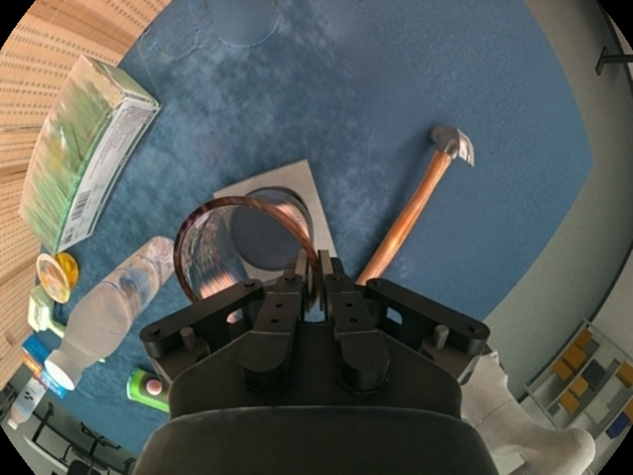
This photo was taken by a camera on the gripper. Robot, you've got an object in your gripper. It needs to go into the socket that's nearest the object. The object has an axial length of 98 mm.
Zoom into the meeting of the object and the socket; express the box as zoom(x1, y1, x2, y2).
zoom(150, 130, 340, 320)
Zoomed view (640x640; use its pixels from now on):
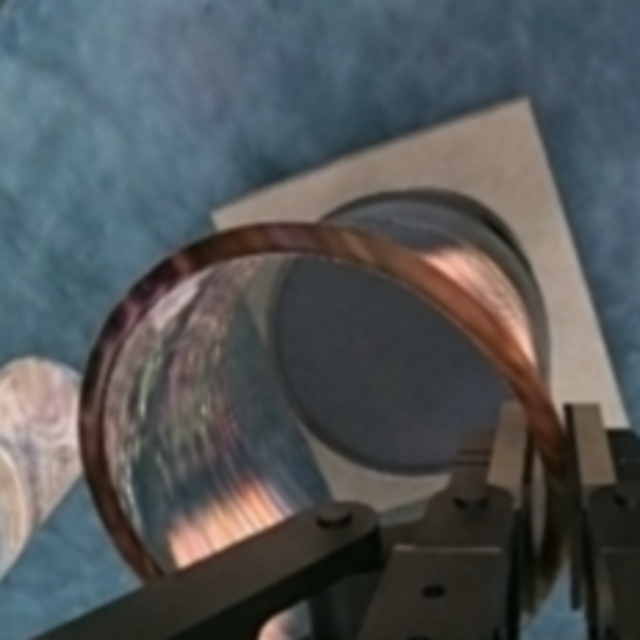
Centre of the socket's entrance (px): [422, 307]
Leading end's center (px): [406, 338]
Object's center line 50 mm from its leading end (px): [363, 398]
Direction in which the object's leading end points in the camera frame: [0.02, -0.29, 0.96]
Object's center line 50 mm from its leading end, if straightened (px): [394, 407]
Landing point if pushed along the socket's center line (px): [417, 283]
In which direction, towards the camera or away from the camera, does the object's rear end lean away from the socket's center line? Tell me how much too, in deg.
Towards, 0.8°
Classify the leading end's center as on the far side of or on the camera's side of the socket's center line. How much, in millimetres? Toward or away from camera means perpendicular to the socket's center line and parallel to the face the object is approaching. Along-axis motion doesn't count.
Camera's side, 8.0 mm
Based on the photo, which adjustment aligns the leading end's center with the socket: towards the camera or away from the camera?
Away
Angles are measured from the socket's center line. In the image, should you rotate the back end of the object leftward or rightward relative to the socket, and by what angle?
Rightward, 8.1°
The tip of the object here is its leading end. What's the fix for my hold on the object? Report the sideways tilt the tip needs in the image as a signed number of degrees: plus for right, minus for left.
-8.1°
